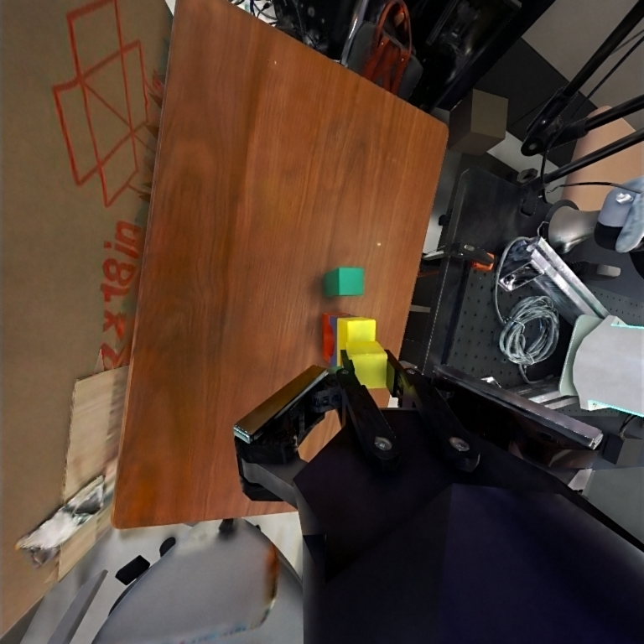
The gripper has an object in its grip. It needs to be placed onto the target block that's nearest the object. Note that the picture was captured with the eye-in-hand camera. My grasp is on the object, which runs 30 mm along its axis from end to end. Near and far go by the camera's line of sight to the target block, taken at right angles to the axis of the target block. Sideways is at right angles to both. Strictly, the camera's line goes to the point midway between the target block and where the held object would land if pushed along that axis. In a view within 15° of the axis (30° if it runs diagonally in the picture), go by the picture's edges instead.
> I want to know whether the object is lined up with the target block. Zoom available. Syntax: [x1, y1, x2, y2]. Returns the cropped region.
[300, 310, 410, 420]
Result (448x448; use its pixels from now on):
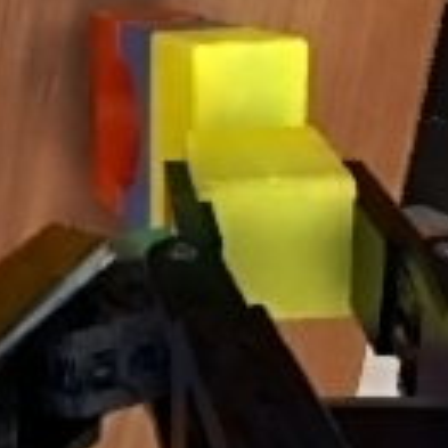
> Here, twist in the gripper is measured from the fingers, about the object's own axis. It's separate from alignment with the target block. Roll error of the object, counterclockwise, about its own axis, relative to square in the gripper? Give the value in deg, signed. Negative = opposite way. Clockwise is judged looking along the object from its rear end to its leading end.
3
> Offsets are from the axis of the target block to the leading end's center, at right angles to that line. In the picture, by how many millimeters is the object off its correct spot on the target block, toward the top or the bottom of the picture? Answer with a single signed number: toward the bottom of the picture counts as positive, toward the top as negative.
+3.5 mm
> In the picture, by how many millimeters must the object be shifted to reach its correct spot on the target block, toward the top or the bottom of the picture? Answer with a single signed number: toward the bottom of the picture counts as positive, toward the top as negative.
-3.5 mm
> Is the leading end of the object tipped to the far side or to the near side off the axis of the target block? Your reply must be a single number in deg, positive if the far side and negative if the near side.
10
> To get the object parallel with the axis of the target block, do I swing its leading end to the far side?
no
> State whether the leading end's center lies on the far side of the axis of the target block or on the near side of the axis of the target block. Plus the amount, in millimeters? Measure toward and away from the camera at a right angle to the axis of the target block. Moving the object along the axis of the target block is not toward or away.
near side, 2.6 mm
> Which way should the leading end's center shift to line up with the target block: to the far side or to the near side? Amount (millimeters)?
far side, 2.6 mm
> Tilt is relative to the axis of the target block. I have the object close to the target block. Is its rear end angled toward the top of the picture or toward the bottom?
Bottom
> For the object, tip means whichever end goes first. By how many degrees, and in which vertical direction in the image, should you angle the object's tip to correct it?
13° down
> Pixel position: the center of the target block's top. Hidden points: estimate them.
(250, 170)
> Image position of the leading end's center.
(249, 187)
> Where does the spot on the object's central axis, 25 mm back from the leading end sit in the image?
(273, 240)
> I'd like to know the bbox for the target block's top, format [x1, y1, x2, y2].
[191, 38, 310, 302]
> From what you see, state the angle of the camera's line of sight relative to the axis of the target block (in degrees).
31°
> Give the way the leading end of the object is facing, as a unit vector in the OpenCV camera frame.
[0.01, -0.22, 0.97]
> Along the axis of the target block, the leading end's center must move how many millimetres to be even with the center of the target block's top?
7.6 mm
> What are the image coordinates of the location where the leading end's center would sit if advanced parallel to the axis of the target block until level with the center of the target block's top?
(234, 178)
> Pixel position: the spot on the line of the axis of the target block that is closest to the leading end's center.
(266, 180)
